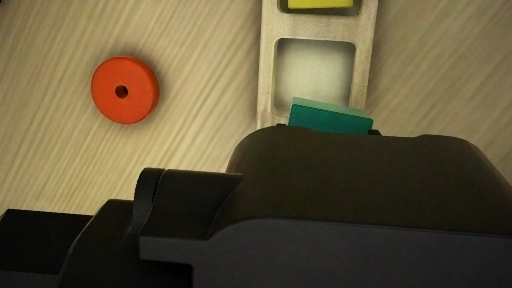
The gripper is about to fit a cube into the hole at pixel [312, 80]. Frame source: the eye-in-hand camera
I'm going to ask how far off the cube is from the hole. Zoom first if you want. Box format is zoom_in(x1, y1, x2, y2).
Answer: zoom_in(220, 0, 490, 270)
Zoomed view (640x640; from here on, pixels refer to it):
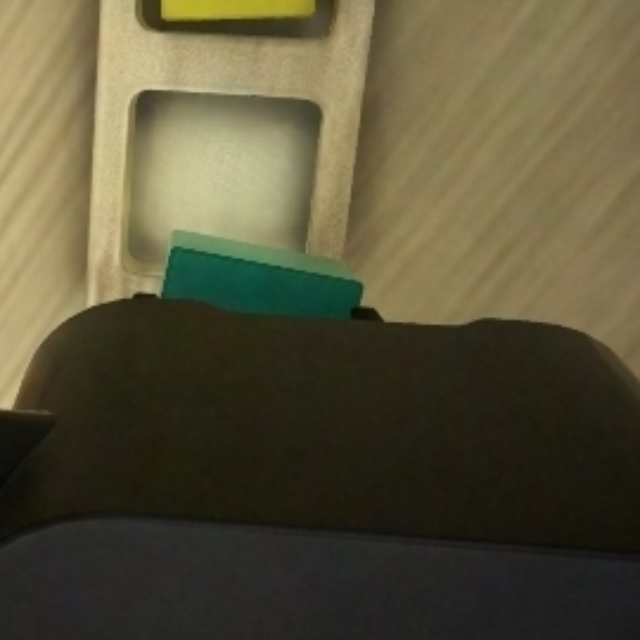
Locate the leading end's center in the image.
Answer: (240, 323)
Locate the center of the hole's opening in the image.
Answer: (218, 189)
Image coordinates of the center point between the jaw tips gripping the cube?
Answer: (242, 322)
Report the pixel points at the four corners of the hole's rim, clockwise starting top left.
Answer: (129, 87), (326, 100), (304, 290), (117, 273)
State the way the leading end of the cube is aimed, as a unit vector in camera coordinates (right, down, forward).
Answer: [0.08, -0.23, 0.97]
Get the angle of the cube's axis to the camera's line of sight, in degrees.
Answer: 13
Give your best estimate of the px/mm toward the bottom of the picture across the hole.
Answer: 4.8
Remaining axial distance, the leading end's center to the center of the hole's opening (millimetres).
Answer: Hard to tell when looking along the axis: roughly 4 to 29 mm. A side view would settle it.
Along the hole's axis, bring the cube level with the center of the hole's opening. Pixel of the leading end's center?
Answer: (244, 297)
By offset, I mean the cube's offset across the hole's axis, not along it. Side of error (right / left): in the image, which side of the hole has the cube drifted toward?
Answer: Right
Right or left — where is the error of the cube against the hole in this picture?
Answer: Right
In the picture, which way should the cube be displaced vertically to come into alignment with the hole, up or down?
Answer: Up
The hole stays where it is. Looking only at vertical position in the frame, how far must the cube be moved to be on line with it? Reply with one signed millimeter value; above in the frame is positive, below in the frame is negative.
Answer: +22.9 mm
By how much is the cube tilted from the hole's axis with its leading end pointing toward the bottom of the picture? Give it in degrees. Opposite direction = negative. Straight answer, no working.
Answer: 3
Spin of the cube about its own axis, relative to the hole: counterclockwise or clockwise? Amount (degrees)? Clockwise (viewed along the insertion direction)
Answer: 7° clockwise
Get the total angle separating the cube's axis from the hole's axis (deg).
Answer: 6
